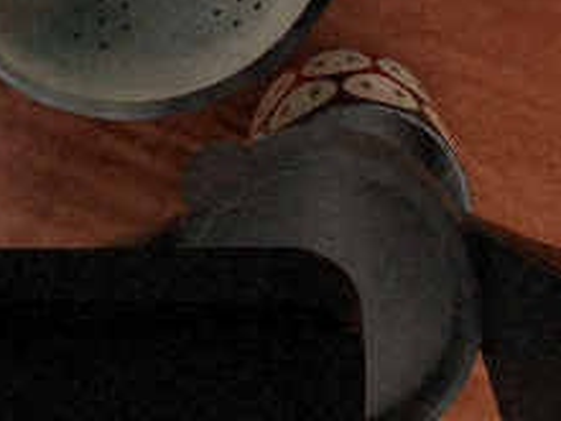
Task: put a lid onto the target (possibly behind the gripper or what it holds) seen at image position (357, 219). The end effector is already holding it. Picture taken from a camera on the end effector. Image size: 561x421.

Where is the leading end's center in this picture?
(322, 271)
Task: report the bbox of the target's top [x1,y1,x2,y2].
[239, 102, 472, 336]
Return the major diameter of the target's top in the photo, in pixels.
241 px
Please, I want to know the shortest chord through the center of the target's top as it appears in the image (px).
227 px
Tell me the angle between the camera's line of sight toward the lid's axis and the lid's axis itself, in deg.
42°
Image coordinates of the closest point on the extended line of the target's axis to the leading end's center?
(370, 297)
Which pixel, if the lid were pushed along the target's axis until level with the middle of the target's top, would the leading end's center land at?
(317, 196)
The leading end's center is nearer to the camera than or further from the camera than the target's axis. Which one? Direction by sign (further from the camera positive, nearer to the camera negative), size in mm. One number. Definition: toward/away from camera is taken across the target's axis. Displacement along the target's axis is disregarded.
-8
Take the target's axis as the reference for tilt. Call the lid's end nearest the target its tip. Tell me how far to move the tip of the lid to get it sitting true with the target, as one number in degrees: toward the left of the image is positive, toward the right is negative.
4°
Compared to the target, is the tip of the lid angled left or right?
Right.
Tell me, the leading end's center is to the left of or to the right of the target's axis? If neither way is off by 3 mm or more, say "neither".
Left
